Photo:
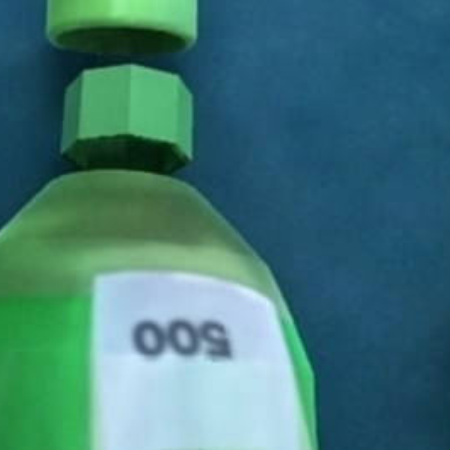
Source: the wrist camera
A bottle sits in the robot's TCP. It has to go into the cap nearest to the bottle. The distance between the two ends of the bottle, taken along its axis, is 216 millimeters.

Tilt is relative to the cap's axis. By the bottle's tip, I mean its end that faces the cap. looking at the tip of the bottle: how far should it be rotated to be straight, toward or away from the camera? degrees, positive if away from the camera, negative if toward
-16°

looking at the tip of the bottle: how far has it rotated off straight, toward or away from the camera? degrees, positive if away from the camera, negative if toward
+16°

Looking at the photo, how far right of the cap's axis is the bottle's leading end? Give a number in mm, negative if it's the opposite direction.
2.0

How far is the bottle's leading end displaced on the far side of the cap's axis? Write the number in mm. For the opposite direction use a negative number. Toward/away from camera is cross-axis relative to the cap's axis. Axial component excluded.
1.6

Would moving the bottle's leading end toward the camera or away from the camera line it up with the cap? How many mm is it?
Toward, 1.6 mm

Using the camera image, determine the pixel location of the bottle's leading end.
(129, 92)

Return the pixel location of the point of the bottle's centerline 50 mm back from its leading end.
(116, 349)

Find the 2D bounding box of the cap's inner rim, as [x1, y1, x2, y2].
[54, 25, 187, 54]

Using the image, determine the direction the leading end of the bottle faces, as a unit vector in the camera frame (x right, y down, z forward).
[0.05, -0.91, 0.42]

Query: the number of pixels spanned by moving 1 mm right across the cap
4.9

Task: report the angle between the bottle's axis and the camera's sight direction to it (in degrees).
65°

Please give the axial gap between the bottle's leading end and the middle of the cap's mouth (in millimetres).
10.2 mm

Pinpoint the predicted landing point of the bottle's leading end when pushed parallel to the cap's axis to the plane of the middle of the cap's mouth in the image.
(130, 43)
